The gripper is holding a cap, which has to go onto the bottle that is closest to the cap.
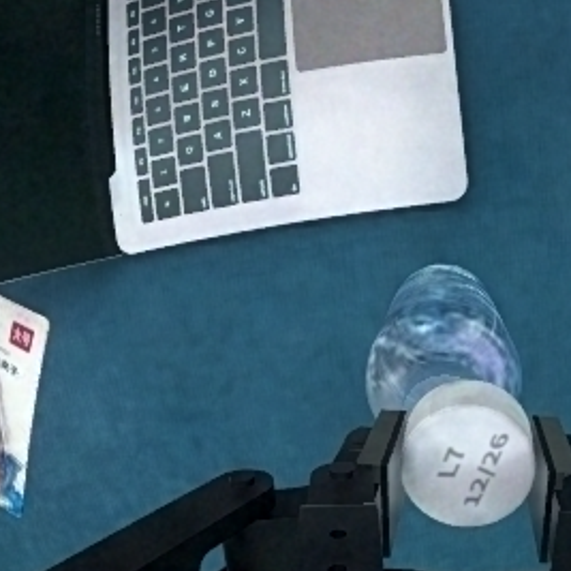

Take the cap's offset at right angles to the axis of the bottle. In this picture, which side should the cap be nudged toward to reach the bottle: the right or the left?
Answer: It should be nudged toward the left.

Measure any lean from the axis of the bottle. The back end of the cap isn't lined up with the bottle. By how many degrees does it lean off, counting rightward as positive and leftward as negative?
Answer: -3°

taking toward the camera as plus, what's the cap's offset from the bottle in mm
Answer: +4 mm
